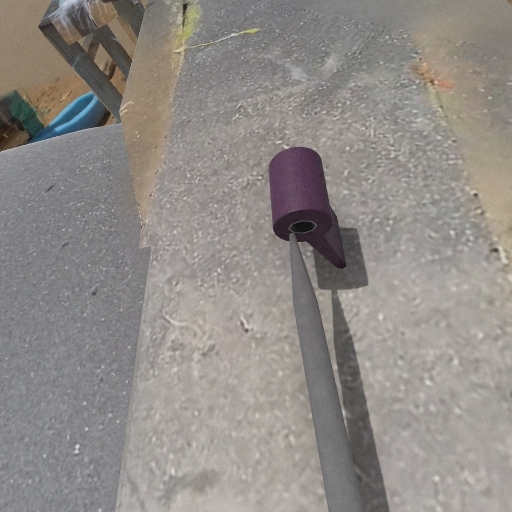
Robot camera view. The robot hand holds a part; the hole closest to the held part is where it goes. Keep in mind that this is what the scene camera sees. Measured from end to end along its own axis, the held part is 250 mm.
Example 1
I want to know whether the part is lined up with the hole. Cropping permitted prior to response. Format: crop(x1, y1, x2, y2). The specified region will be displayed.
crop(220, 220, 330, 330)
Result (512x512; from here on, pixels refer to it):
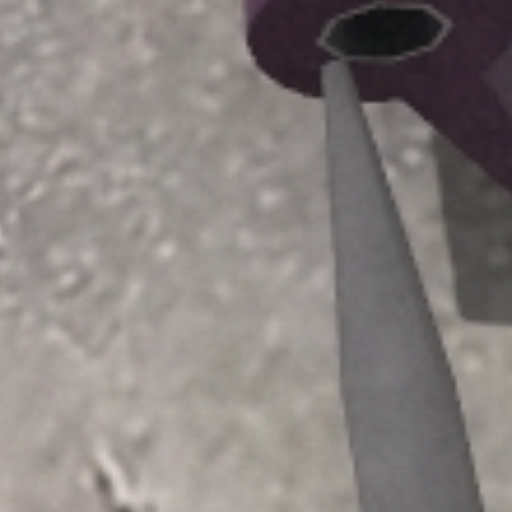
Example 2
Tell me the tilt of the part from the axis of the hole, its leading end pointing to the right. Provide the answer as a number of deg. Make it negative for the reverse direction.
-4
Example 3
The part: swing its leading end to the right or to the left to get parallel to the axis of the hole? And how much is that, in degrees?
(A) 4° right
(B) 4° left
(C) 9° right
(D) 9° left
A
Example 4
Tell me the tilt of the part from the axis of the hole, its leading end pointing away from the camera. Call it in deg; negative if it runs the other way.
-9
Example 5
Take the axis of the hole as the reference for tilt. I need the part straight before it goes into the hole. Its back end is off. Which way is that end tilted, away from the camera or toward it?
Away from the camera.
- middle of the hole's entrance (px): (384, 33)
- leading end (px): (334, 65)
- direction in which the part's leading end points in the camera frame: [-0.13, -0.93, 0.34]
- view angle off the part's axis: 67°
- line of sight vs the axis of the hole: 57°
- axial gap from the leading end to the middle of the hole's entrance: 1.4 mm
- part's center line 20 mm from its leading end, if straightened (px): (360, 310)
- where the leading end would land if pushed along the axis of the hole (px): (333, 50)
